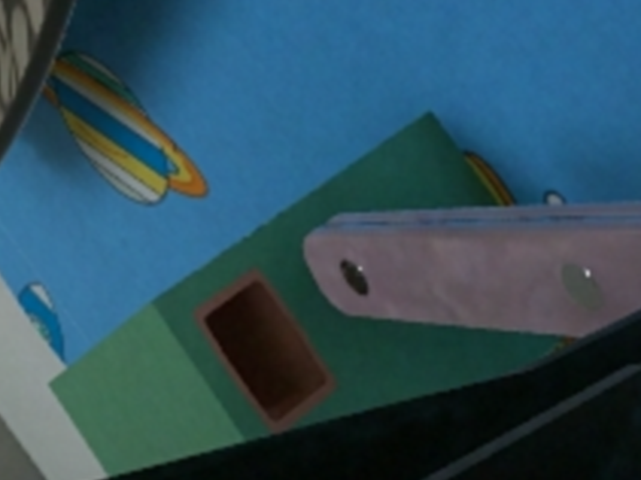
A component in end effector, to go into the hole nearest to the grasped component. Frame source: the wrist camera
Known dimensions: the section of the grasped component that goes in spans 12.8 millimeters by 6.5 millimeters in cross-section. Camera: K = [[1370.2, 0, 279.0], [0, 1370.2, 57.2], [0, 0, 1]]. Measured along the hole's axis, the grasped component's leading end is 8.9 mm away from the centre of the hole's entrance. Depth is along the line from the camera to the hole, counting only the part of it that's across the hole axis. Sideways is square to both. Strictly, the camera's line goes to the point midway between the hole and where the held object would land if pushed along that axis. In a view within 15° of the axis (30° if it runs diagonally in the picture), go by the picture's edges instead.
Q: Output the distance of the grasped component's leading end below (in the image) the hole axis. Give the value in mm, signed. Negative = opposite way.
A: -5.5

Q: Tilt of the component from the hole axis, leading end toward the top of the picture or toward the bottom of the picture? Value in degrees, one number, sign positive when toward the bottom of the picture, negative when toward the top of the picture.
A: -16

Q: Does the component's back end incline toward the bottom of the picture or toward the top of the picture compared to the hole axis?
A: down

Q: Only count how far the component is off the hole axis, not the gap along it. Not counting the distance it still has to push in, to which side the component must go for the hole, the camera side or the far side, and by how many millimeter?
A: To the camera side, 10.6 mm.

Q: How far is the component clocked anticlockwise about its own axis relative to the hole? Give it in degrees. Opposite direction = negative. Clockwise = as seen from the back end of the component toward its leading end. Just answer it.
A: 0

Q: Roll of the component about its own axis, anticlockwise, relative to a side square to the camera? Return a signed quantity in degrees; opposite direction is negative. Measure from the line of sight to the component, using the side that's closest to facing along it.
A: 32

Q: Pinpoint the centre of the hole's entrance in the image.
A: (265, 349)

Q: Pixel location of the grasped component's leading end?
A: (328, 264)

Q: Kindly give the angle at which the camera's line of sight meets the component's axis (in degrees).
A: 29

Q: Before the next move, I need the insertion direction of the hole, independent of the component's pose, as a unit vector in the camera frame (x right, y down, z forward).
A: [-0.38, 0.39, 0.83]

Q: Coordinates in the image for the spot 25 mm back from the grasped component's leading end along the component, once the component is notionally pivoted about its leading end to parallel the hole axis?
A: (413, 209)

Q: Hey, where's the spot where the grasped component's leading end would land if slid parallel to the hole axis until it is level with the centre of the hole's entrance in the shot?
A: (302, 280)
